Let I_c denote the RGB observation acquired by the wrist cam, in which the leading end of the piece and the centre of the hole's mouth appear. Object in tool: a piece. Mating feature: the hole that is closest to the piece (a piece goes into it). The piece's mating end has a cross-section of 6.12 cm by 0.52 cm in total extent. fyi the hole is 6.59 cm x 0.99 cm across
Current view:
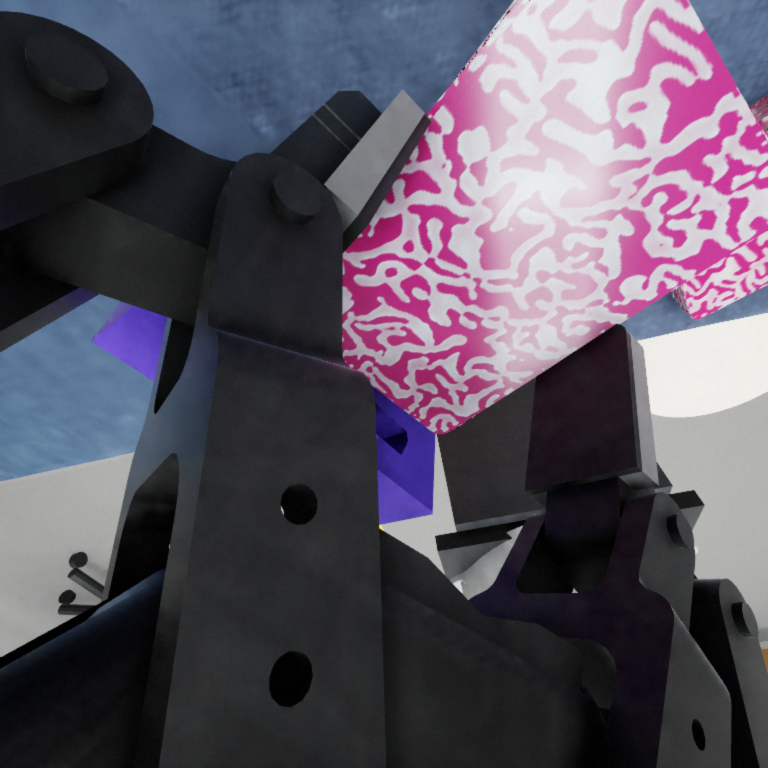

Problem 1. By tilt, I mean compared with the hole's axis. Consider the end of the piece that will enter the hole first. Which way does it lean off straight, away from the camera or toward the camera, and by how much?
Away from the camera, 3°
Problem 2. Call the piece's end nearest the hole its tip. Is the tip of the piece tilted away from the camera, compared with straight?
Yes
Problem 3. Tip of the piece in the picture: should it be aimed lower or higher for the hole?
higher
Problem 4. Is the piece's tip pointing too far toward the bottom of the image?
Yes
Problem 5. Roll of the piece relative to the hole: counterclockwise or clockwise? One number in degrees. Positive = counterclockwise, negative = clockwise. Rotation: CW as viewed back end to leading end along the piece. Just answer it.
-8
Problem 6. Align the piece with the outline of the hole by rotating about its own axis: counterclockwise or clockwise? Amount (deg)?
Counterclockwise, 8°
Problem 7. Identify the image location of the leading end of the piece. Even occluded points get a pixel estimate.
(364, 376)
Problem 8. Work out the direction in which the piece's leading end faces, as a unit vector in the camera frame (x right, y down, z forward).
[-0.64, 0.54, 0.54]
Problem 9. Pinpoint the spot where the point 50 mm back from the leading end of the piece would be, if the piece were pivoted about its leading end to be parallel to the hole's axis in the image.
(553, 295)
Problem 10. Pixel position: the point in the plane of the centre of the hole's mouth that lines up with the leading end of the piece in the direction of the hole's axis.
(340, 386)
